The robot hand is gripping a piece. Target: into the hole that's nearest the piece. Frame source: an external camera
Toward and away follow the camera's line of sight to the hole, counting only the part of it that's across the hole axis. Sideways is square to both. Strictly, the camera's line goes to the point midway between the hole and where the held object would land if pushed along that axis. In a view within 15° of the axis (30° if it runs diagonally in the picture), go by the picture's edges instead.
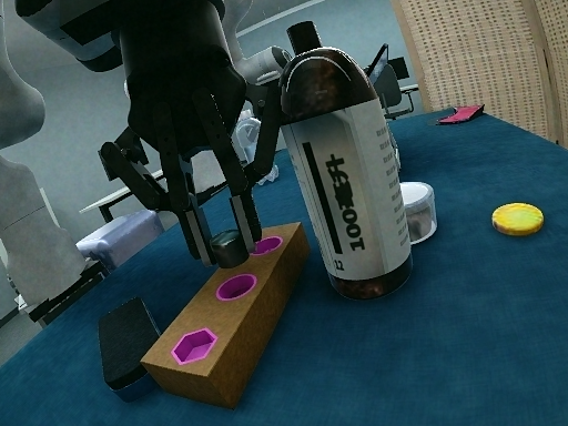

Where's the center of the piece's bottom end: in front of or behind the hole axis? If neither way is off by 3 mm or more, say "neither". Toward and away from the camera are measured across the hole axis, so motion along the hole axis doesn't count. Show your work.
Leading end at (233, 259), hole at (236, 286)
Gap along the axis ≈ 21.7 mm
Pushed straight in, it lands at (245, 285)
Its miss has a component of 3.0 px toward the viewer
Scale that way ≈ 0.67 px/mm
Offset = 3.0 / 0.67 = 4.5 mm
Final answer: in front

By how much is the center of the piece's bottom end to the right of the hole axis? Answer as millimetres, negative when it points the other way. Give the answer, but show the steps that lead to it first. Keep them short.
Leading end at (233, 259), hole at (236, 286)
Gap along the axis ≈ 21.7 mm
Pushed straight in, it lands at (245, 285)
Its miss has a component of 9.1 px to the right
Scale that way ≈ 1.4 px/mm
Offset = 9.1 / 1.4 = 6.5 mm
Final answer: 6.5

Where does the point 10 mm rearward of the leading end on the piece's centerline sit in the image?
(228, 247)

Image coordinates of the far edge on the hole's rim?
(232, 278)

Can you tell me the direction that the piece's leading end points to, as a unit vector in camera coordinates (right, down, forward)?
[0.26, 0.90, 0.34]

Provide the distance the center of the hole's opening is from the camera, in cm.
21.3 cm

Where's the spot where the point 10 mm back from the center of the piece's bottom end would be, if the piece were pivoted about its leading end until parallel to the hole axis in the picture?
(228, 247)
